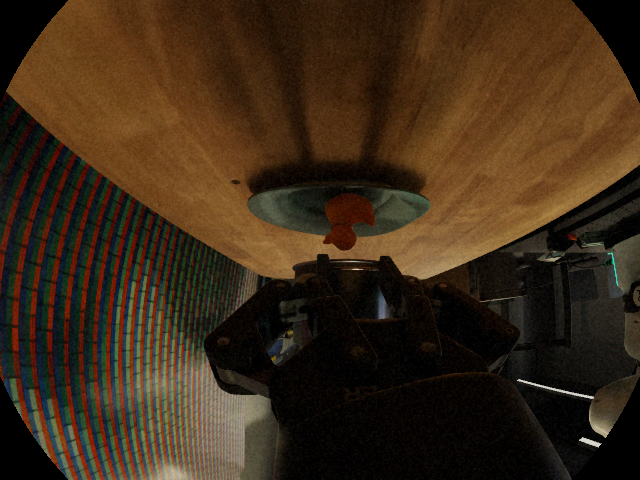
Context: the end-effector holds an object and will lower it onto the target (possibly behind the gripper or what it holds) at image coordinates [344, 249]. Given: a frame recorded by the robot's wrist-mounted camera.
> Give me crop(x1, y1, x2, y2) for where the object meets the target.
crop(240, 190, 400, 350)
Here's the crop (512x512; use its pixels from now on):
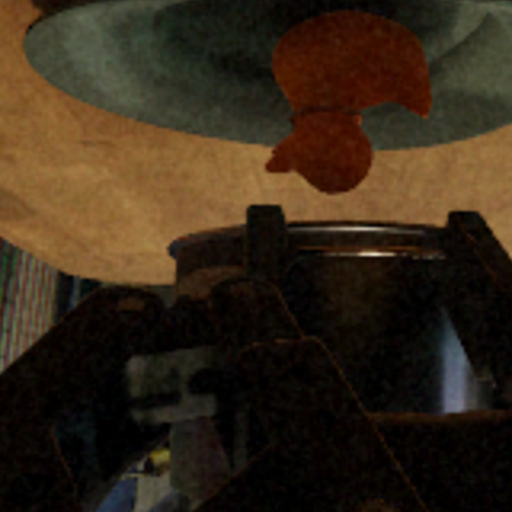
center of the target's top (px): (333, 189)
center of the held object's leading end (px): (333, 252)
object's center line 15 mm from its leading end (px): (333, 303)
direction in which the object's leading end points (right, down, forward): [0.02, -0.96, 0.28]
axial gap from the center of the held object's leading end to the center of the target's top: 18.5 mm
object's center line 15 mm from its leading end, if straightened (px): (332, 303)
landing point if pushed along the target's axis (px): (333, 191)
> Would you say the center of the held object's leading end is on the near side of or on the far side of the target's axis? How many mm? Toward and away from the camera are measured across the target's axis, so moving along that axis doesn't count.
Hard to tell from this view: probably between 3.0 mm to the near side and 13.0 mm to the far side. A closer look or another angle would help.
